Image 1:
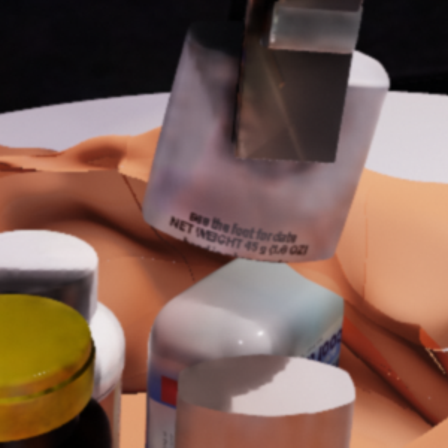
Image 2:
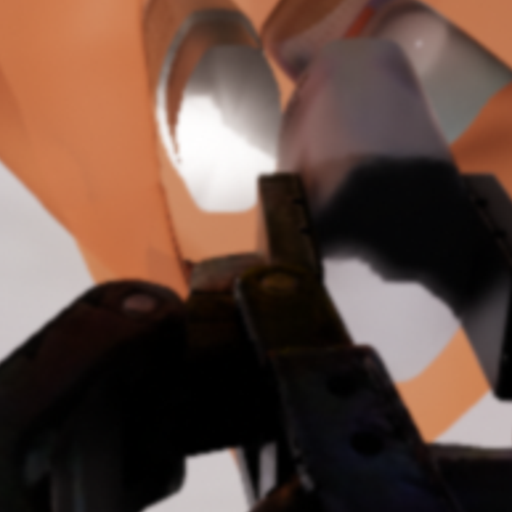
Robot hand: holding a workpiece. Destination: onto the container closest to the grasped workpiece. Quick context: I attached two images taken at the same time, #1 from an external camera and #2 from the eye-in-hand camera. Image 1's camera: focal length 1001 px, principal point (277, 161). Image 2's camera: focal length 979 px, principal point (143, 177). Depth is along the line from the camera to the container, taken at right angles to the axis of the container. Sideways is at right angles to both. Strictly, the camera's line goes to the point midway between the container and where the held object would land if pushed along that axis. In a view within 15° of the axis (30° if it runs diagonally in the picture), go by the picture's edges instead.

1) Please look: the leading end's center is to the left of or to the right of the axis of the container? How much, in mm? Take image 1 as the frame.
left, 9 mm
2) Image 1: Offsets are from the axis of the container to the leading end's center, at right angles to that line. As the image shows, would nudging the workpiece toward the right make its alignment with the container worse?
No
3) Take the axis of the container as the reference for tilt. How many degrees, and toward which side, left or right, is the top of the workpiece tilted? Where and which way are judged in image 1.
11 degrees, right
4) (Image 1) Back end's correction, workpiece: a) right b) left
b
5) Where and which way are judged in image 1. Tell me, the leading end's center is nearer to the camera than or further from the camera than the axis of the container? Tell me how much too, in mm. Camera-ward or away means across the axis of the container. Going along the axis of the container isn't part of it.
further, 19 mm
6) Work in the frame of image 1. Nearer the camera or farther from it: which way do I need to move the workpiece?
Nearer the camera.
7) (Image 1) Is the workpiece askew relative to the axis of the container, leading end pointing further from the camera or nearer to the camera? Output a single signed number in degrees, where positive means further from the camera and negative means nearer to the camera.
5
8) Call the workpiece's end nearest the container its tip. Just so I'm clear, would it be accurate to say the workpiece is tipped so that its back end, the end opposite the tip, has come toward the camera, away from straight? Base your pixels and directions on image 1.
Yes
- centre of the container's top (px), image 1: (266, 383)
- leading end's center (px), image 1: (239, 225)
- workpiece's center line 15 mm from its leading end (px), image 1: (255, 169)
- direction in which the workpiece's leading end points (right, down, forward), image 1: [-0.26, 0.87, 0.42]
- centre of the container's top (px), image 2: (230, 131)
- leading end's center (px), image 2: (350, 145)
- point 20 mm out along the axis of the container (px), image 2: (244, 160)
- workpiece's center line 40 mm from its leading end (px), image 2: (383, 262)
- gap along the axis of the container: 31 mm
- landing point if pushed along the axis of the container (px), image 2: (316, 102)
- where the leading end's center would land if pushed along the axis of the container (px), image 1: (231, 338)
